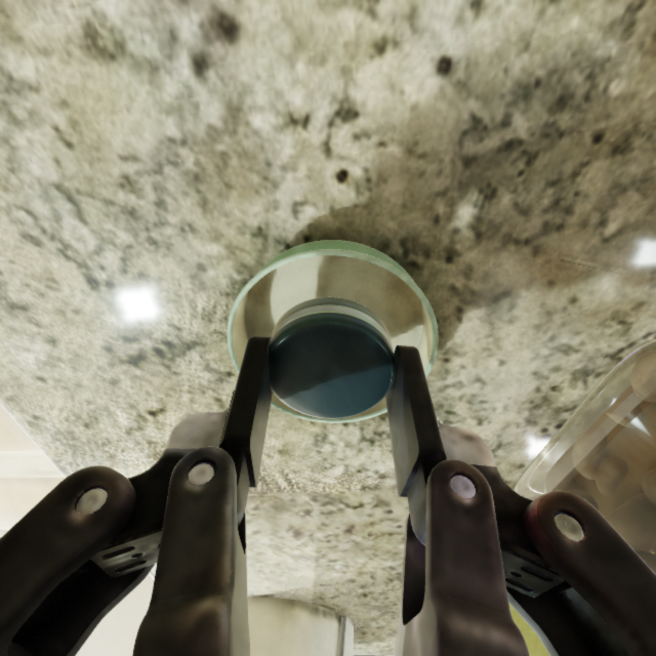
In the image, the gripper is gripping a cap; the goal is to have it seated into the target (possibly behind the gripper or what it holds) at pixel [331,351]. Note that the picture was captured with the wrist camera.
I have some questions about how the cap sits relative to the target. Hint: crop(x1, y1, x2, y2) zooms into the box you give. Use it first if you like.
crop(140, 80, 530, 470)
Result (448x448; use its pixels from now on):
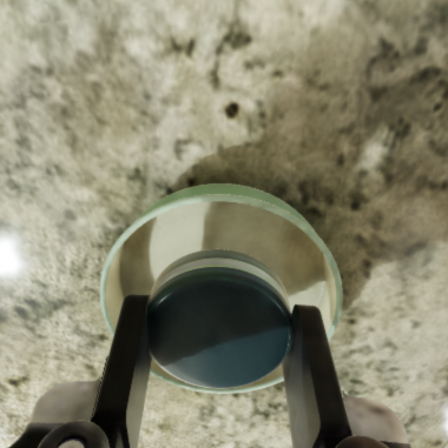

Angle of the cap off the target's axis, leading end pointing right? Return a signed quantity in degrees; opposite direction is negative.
-0.4

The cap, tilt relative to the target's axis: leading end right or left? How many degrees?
left, 0.4 degrees

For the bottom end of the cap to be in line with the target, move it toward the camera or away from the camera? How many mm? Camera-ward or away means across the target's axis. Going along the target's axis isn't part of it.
away, 4 mm

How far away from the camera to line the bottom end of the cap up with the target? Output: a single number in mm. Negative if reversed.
4

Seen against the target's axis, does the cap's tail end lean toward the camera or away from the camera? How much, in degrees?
away, 1.3 degrees
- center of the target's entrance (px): x=219, y=311
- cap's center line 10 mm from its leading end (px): x=217, y=331
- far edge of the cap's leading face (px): x=215, y=358
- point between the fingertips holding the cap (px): x=218, y=321
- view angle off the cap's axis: 37.7 degrees
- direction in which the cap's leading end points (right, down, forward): [0.04, -0.56, 0.83]

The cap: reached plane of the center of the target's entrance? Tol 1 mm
no
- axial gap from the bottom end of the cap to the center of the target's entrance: 3 mm
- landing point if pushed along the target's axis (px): x=219, y=302
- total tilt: 1.4 degrees
